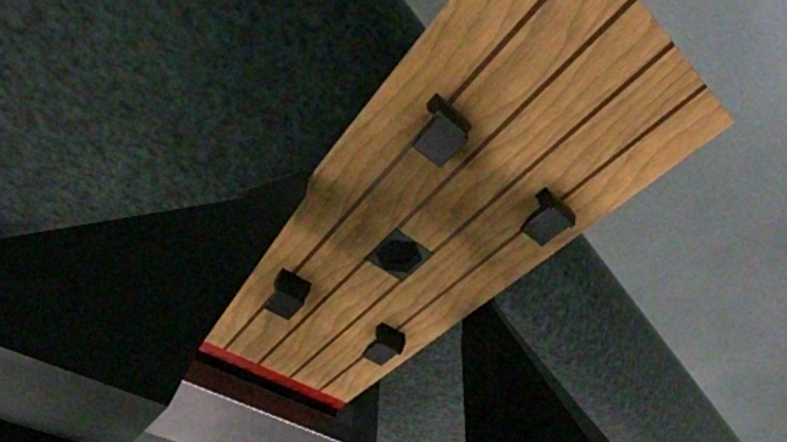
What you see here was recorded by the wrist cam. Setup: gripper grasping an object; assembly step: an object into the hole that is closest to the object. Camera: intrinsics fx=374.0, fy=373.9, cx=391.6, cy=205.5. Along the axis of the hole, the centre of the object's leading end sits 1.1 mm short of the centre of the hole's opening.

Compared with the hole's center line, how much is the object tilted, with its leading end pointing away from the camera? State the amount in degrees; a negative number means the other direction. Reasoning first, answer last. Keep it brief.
Leading end at [267, 373]
50 mm back along its center line: [333, 312]
If it were straight, that would be at [333, 313]
The difference has a component of 1.4 px further from the camera
At about 1.96 px/mm, that's 1.4 / 1.96 = 0.7 mm
Its tail end leans asin(0.7 / 50) = 1° that way, so its leading end points nearer to the camera
Answer: -1
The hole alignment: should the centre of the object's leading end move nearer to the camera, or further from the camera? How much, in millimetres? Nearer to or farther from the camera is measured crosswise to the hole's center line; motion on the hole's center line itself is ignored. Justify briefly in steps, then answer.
Leading end at [267, 373], hole at [262, 377]
Gap along the axis ≈ 1.1 mm
Pushed straight in, it lands at [266, 374]
Its miss has a component of 5.3 px further from the camera
Scale that way ≈ 2.22 px/mm
Offset = 5.3 / 2.22 = 2.4 mm
Answer: Nearer, 2.4 mm
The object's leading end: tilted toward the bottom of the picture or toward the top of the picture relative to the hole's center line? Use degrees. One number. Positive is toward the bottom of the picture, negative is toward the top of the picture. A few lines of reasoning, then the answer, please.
Leading end at [267, 373]
50 mm back along its center line: [333, 312]
If it were straight, that would be at [333, 313]
The difference has a component of 1.2 px toward the top of the picture
At about 2.73 px/mm, that's 1.2 / 2.73 = 0.4 mm
Its tail end leans asin(0.4 / 50) = 0° that way
Answer: 0
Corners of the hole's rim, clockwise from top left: [179, 331], [338, 401], [336, 418], [169, 349]
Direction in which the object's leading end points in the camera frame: [-0.63, 0.64, 0.43]
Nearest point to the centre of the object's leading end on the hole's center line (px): [263, 376]
